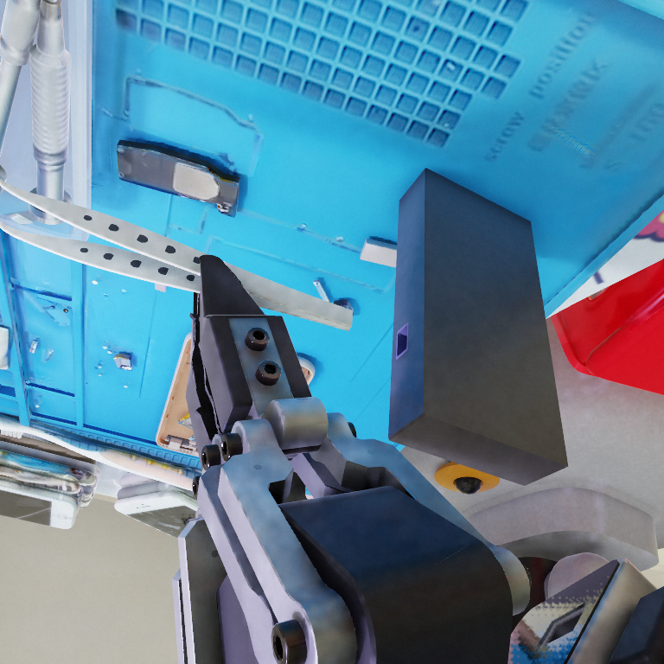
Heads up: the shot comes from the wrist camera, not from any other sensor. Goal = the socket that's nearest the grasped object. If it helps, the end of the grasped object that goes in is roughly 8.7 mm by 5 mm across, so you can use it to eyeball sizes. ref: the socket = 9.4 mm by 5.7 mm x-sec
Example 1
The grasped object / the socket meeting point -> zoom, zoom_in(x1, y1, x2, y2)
zoom_in(270, 240, 450, 420)
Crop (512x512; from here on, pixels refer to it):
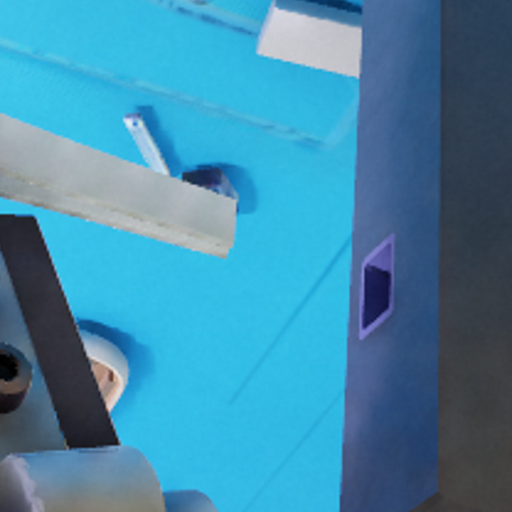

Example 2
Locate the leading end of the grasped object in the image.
x=230, y=229

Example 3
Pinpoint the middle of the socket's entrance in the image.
x=376, y=285

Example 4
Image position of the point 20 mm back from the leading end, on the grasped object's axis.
x=57, y=173

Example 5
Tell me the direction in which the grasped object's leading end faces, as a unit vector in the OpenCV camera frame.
[0.94, 0.30, 0.19]

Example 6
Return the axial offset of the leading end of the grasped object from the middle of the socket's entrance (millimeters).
18.8 mm

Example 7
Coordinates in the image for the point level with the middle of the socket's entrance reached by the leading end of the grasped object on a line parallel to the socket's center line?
x=376, y=287

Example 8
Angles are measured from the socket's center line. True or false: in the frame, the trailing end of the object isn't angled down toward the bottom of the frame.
False

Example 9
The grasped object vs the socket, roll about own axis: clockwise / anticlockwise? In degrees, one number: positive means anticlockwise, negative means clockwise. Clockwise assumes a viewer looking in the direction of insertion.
10

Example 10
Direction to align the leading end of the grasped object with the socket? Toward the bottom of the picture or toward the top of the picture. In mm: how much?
Up, 0.2 mm

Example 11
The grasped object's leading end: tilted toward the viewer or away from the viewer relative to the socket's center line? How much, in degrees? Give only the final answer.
Toward, 7 degrees

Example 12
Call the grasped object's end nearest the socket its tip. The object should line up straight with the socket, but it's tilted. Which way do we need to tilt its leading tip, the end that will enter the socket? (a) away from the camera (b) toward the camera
a

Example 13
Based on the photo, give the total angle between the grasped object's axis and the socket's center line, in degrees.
8 degrees

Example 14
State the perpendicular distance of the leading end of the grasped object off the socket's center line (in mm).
0.2 mm
